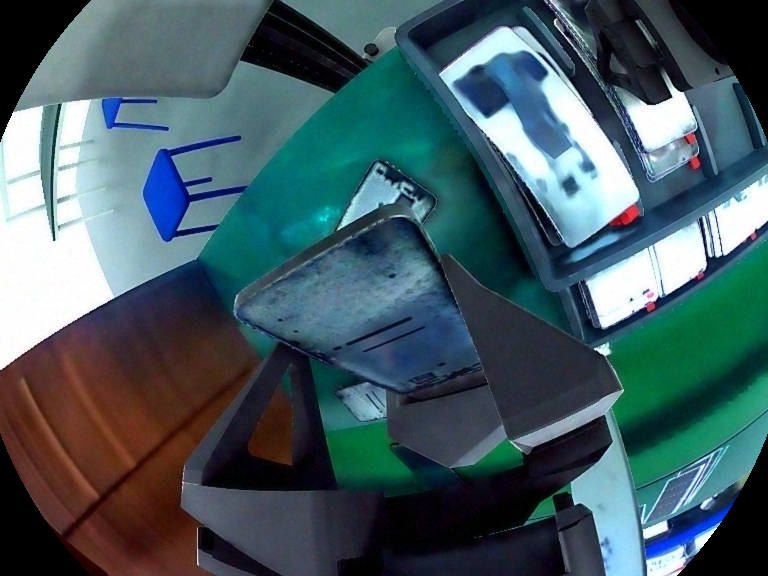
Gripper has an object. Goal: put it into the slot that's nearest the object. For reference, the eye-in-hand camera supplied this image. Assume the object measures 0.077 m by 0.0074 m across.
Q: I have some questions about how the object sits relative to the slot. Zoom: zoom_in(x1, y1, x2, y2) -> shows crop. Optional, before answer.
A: zoom_in(210, 120, 660, 570)
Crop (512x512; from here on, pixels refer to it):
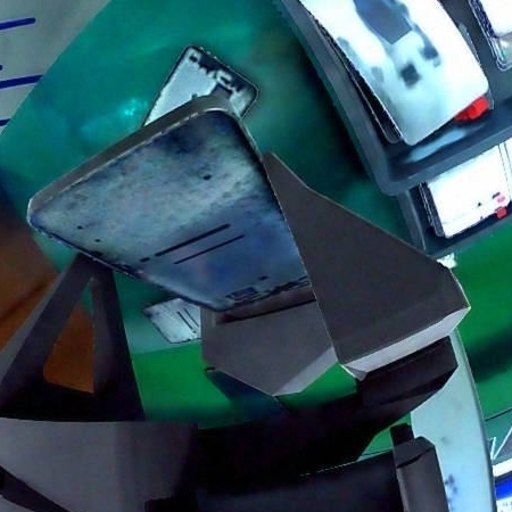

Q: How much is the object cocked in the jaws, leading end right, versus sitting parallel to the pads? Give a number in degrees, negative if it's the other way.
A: -1.2

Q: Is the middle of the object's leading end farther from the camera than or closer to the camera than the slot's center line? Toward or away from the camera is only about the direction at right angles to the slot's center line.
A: Closer

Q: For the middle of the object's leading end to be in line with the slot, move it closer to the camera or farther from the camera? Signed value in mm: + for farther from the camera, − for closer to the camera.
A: +4

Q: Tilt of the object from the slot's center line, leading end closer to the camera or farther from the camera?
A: Farther

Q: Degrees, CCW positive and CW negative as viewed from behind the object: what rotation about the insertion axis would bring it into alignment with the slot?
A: -7.9°

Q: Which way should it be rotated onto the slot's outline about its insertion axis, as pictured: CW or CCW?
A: CW
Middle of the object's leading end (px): (269, 292)
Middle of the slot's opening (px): (263, 306)
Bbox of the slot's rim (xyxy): [214, 282, 319, 325]
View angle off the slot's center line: 28.8°
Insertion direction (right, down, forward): [0.60, 0.47, 0.65]
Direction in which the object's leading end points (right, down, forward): [0.46, 0.48, 0.75]
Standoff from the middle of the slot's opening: 8 mm
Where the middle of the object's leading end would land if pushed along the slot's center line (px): (274, 295)
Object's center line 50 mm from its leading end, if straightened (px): (230, 272)
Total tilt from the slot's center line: 9.6°
